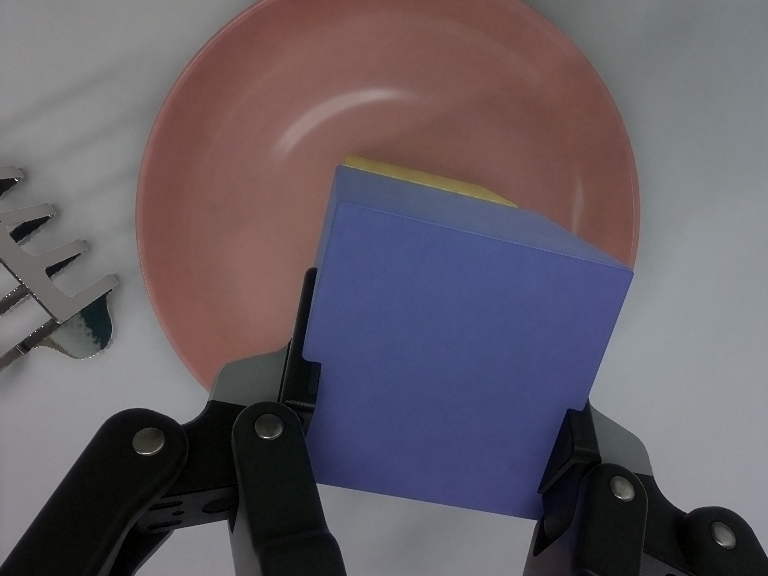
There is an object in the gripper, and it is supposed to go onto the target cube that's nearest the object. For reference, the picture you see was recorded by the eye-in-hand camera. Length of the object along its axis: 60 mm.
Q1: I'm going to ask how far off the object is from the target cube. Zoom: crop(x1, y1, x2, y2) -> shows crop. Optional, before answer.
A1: crop(240, 30, 670, 460)
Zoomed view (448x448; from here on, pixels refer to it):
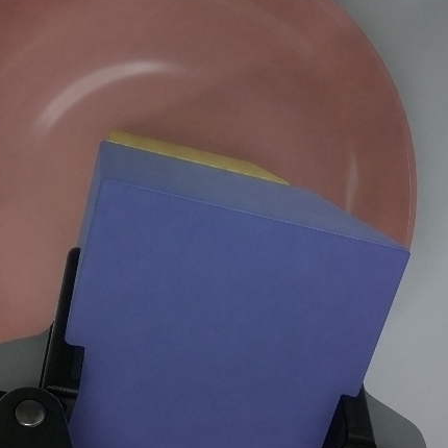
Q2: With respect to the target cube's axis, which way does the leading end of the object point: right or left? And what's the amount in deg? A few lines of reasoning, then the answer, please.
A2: Leading end at (181, 268)
50 mm back along its center line: (210, 341)
If it were straight, that would be at (204, 332)
The difference has a component of 6.6 px right
At about 4.87 px/mm, that's 6.6 / 4.87 = 1.4 mm
Its rear end leans asin(1.4 / 50) = 2° that way, so its leading end points left
=> 2° left
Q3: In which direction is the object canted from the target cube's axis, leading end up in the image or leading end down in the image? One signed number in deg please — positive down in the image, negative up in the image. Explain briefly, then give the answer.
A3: Leading end at (181, 268)
50 mm back along its center line: (210, 341)
If it were straight, that would be at (204, 332)
The difference has a component of 9.0 px down in the image
At about 4.59 px/mm, that's 9.0 / 4.59 = 2.0 mm
Its rear end leans asin(2.0 / 50) = 2° that way, so its leading end points up in the image
=> -2
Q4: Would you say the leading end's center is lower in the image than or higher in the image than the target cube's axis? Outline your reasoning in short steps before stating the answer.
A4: Leading end at (181, 268), target cube at (177, 254)
Gap along the axis ≈ 26.6 mm
Pushed straight on, it lands at (173, 246)
Its miss has a component of 7.8 px up in the image
Scale that way ≈ 3.06 px/mm
Offset = 7.8 / 3.06 = 2.5 mm
=> Higher
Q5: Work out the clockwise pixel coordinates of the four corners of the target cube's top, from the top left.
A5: (106, 138), (292, 183), (241, 358), (66, 322)
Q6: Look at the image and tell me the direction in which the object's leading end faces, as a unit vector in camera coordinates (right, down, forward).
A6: [-0.07, -0.30, 0.95]
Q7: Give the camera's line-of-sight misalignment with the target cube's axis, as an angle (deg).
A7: 15
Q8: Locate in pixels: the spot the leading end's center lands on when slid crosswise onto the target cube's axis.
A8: (185, 277)
